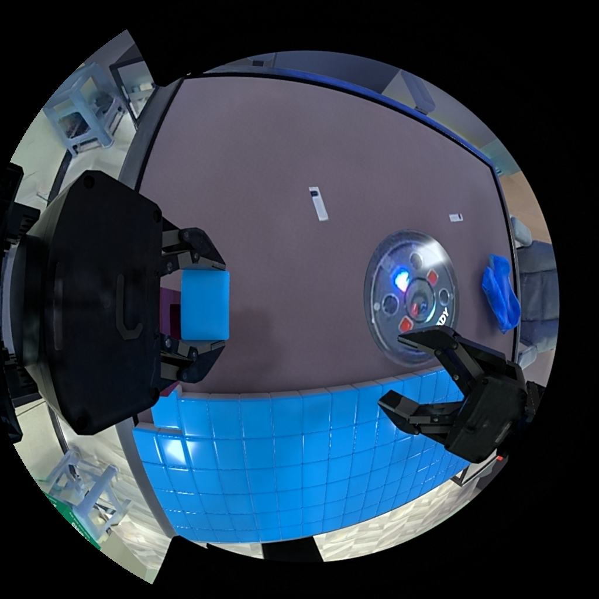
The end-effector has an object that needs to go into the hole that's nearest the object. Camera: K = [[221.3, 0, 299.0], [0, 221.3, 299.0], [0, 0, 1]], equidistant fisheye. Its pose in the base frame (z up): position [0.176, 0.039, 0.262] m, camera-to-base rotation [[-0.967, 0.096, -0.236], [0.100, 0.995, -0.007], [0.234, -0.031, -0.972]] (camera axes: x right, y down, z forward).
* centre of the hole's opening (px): [176, 337]
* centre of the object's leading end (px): [183, 304]
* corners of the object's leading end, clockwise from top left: [181, 269], [187, 274], [186, 334], [181, 339]
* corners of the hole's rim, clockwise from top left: [169, 303], [180, 304], [183, 365], [173, 374]
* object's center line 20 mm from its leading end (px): [207, 305]
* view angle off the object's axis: 80.5°
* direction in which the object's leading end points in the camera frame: [-0.94, -0.02, -0.35]
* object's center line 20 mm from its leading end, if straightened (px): [207, 304]
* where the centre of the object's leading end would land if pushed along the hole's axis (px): [175, 304]

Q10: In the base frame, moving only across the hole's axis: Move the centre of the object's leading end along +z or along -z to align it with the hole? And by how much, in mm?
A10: Unclear from this view: somewhere between 8 mm -z and 3 mm +z. A closer look or another angle would help.

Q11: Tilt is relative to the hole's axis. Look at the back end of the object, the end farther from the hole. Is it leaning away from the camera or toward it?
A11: Away

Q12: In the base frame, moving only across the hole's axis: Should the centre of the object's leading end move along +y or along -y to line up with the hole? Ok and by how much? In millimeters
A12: +y, 26 mm

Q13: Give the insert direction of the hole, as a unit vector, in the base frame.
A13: [1.00, -0.10, 0.00]

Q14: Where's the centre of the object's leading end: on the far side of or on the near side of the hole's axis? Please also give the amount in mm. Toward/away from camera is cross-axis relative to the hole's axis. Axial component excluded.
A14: Hard to tell from this view: somewhere between 8 mm to the near side and 3 mm to the far side. I'd look again from closer, or from another side.

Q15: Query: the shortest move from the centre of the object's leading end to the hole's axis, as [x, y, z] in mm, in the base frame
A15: [2.6, 26.0, -0.8]

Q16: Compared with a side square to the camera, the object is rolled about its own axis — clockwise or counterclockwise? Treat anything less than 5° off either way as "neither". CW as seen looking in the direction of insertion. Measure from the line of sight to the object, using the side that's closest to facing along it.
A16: neither
